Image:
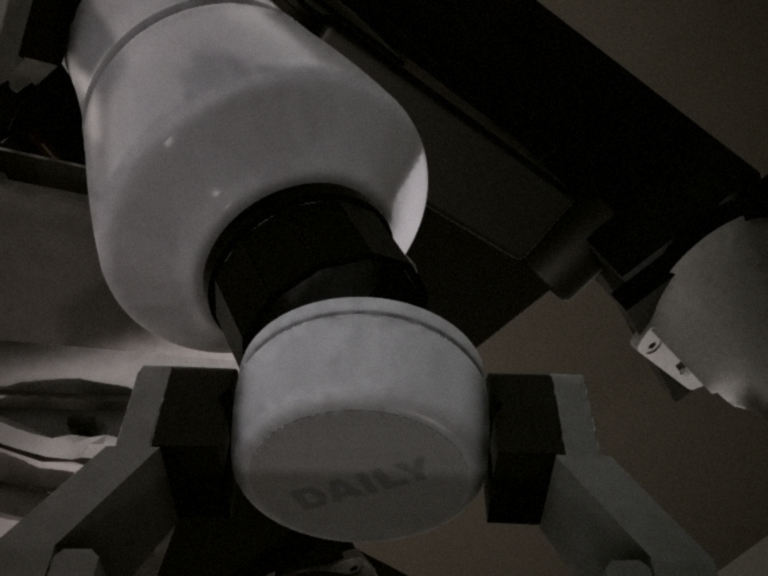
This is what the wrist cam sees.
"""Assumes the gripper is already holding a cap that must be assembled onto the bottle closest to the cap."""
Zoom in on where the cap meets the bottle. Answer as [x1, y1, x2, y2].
[70, 116, 530, 576]
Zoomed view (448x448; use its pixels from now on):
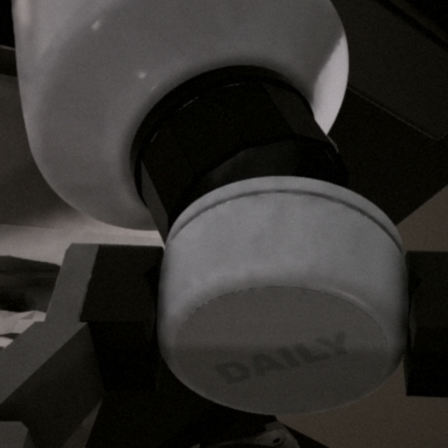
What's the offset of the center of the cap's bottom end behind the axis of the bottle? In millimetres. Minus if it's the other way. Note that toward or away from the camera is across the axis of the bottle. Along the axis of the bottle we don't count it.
2.3
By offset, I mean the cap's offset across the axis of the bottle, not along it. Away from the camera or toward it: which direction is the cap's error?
Away from the camera.
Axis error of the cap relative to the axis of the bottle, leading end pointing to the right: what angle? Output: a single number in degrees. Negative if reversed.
23.8
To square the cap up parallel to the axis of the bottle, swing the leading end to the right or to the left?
left
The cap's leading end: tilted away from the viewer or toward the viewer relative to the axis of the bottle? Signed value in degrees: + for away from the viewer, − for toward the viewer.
10.0
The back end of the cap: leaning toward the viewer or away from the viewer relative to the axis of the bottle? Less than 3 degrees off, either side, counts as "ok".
toward
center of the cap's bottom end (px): [285, 261]
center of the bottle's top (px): [261, 212]
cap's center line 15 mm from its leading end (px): [282, 334]
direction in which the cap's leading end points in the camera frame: [0.01, -0.68, 0.74]
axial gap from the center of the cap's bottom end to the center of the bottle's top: 10.0 mm
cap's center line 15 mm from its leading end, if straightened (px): [324, 328]
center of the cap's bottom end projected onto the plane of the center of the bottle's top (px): [262, 221]
